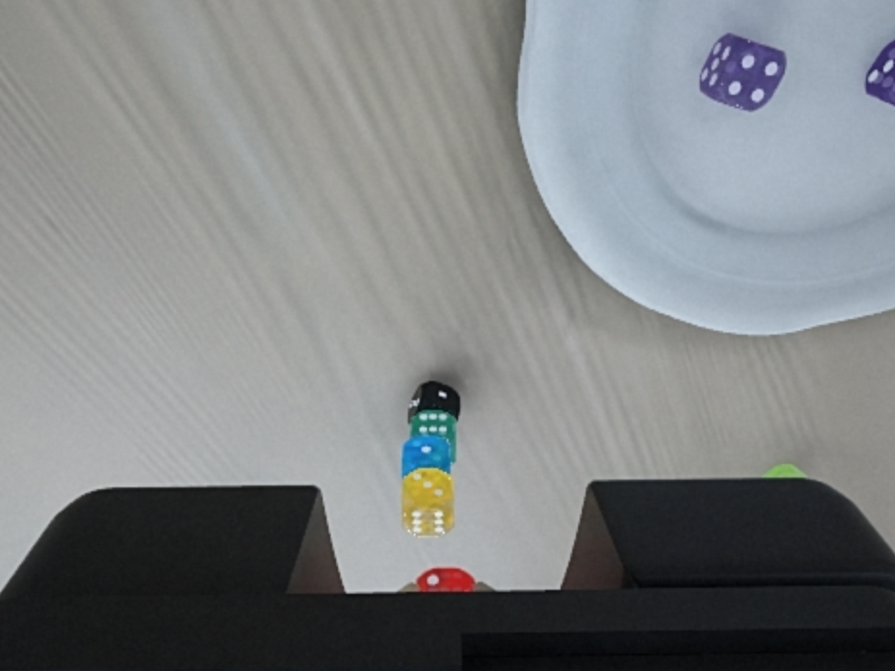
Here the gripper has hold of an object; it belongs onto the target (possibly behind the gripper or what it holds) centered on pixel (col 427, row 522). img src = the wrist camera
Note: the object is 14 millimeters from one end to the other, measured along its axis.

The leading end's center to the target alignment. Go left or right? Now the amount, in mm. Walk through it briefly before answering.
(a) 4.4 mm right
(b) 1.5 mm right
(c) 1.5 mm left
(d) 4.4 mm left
Leading end at x=445, y=582, target at x=427, y=522
Gap along the axis ≈ 19.2 mm
Pushed straight on, it lands at x=444, y=521
Its miss has a component of 16.6 px right
Scale that way ≈ 3.74 px/mm
Offset = 16.6 / 3.74 = 4.4 mm
=> d
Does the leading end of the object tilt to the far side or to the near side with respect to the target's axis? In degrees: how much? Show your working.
Leading end at x=445, y=582
10 mm back along its center line: x=446, y=620
If it were straight, that would be at x=445, y=619
The difference has a component of 1.3 px to the far side
At about 2.6 px/mm, that's 1.3 / 2.6 = 0.5 mm
Its back end leans asin(0.5 / 10) = 3° that way, so its leading end points to the near side
=> Near side, 3 deg
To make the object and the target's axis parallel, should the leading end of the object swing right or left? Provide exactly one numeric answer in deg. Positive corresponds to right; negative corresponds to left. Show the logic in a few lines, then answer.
Leading end at x=445, y=582
10 mm back along its center line: x=446, y=620
If it were straight, that would be at x=445, y=619
The difference has a component of 0.4 px right
At about 4.33 px/mm, that's 0.4 / 4.33 = 0.1 mm
Its back end leans asin(0.1 / 10) = 1° that way, so its leading end points left
=> 1
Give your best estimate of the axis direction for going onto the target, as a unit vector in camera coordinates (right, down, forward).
[0.00, -0.56, 0.83]
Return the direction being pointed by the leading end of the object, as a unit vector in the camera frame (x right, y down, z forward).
[-0.01, -0.61, 0.80]
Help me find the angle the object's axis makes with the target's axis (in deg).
3 deg
